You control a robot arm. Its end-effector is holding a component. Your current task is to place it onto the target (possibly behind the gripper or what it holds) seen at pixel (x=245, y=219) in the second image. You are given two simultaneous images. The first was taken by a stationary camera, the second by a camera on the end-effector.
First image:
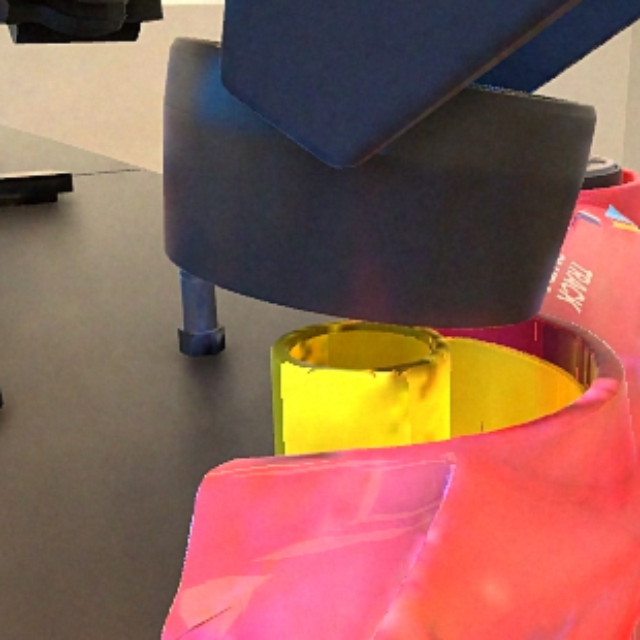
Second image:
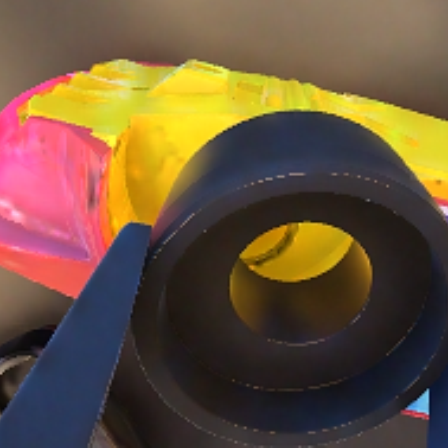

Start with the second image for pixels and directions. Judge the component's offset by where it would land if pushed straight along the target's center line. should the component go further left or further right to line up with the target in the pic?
further left
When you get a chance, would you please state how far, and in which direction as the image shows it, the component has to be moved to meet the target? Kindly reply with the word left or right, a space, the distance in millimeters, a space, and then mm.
left 8.6 mm
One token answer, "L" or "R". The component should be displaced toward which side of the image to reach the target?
L
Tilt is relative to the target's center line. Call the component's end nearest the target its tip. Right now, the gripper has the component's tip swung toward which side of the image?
Left
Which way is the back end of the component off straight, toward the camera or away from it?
Away from the camera, by 10°.
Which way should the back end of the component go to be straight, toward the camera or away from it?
Toward the camera, by 10°.
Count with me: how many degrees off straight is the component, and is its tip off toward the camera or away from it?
10 degrees, toward the camera.
